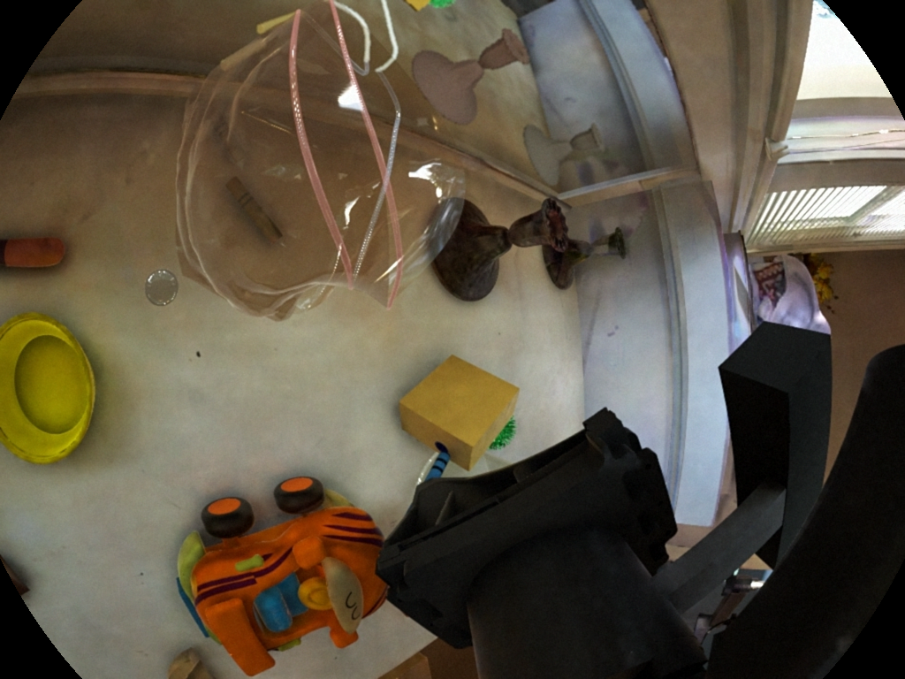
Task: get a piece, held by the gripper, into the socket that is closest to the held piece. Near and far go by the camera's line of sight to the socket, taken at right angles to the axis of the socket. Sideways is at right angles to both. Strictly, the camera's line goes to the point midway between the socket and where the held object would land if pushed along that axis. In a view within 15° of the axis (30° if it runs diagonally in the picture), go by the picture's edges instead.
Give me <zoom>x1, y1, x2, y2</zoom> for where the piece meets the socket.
<zoom>390, 420, 490, 520</zoom>
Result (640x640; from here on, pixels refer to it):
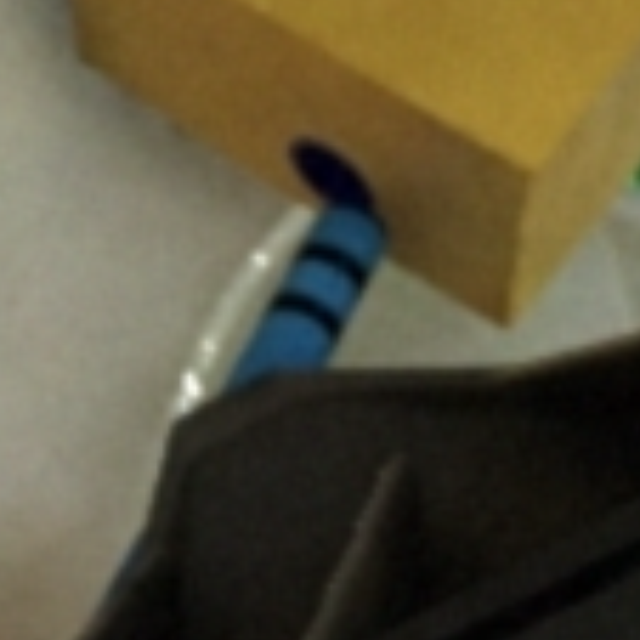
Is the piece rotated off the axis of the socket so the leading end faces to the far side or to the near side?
far side
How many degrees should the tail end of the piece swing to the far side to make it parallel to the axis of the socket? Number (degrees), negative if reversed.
+14
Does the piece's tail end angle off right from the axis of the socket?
yes
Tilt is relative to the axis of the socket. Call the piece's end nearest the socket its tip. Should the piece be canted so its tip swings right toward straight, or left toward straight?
Right
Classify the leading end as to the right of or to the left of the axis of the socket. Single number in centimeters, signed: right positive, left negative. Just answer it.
+0.5
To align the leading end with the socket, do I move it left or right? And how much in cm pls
left, 0.5 cm
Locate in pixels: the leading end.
(356, 223)
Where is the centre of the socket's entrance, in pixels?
(331, 177)
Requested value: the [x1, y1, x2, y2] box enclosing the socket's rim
[297, 145, 366, 209]
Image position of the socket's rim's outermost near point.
(344, 163)
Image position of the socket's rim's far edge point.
(319, 192)
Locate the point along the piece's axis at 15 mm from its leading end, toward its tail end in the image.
(301, 327)
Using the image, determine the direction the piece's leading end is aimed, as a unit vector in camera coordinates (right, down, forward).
[0.34, -0.44, 0.83]
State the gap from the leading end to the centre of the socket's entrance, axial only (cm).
0.1 cm
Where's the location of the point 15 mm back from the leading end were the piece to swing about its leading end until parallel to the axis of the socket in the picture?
(266, 323)
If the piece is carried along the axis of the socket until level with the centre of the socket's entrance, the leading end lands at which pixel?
(364, 214)
